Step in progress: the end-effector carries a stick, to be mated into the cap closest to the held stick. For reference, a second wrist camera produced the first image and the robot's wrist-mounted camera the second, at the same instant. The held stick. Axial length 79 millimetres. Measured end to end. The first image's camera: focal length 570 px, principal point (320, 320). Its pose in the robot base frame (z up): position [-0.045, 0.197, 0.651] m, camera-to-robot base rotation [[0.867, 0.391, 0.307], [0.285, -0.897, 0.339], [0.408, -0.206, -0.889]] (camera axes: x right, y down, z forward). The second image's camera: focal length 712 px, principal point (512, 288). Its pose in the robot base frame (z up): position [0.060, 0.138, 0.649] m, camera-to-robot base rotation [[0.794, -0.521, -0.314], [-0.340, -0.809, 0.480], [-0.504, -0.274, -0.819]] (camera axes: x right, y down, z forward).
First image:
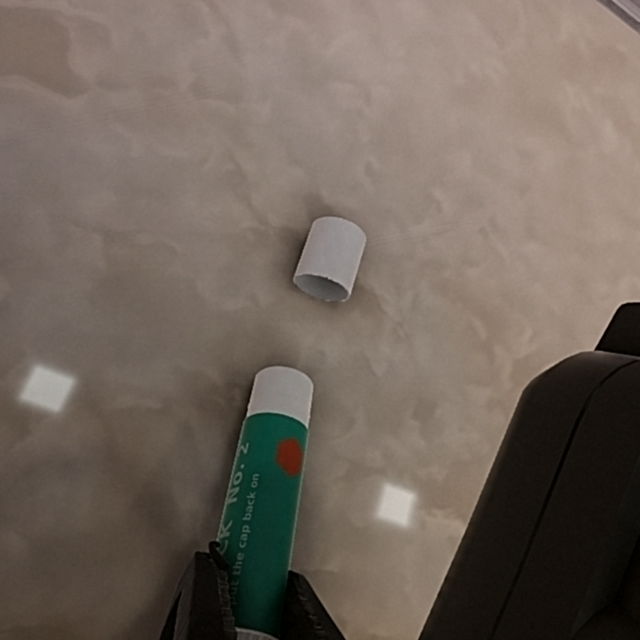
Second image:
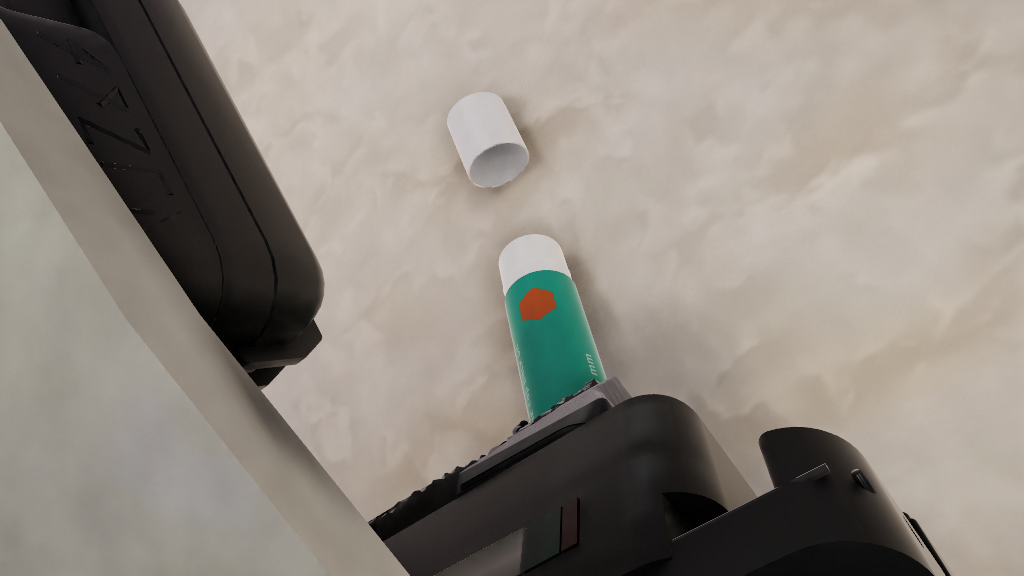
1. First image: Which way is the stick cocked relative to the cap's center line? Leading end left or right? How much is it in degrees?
Left, 7 degrees
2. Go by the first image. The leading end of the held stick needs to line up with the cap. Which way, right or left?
Right
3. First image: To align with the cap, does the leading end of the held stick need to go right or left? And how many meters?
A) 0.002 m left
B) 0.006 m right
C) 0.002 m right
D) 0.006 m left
C
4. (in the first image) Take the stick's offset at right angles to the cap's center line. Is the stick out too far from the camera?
No
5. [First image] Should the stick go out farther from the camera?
Yes
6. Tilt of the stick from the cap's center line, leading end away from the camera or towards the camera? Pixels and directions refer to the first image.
Away
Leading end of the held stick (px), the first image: (284, 382)
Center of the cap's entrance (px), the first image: (321, 288)
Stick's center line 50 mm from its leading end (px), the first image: (253, 550)
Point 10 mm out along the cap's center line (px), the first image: (312, 315)
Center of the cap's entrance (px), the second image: (498, 165)
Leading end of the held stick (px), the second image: (530, 259)
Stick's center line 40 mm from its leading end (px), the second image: (559, 367)
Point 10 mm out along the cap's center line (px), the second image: (510, 190)
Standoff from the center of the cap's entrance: 0.034 m
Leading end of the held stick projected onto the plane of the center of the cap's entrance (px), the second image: (489, 168)
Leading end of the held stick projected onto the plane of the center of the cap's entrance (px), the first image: (316, 283)
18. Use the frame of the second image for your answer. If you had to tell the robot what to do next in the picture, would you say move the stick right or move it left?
I'd say move it right.
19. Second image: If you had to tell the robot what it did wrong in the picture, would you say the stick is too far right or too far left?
I'd say it's too far left.
